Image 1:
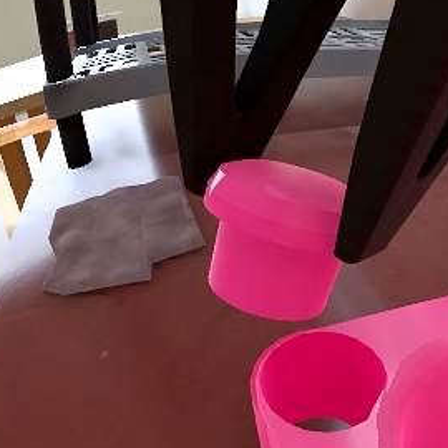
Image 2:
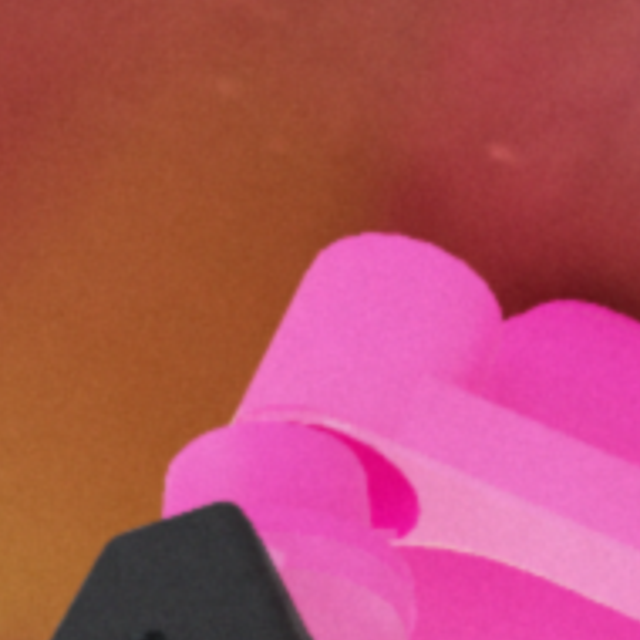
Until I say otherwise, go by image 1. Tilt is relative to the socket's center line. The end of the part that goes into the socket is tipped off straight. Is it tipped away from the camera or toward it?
toward

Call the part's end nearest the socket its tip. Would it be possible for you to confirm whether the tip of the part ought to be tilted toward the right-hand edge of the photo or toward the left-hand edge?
It ought to be tilted toward the right-hand edge.

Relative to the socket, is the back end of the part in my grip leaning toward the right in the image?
Yes

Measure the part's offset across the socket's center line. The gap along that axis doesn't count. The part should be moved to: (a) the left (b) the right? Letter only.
b

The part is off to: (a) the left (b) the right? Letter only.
a

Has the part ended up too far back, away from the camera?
Yes

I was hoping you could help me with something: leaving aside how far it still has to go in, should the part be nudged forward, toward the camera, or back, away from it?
forward

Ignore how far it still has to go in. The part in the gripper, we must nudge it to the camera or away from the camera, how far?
To the camera, 11.4 mm.
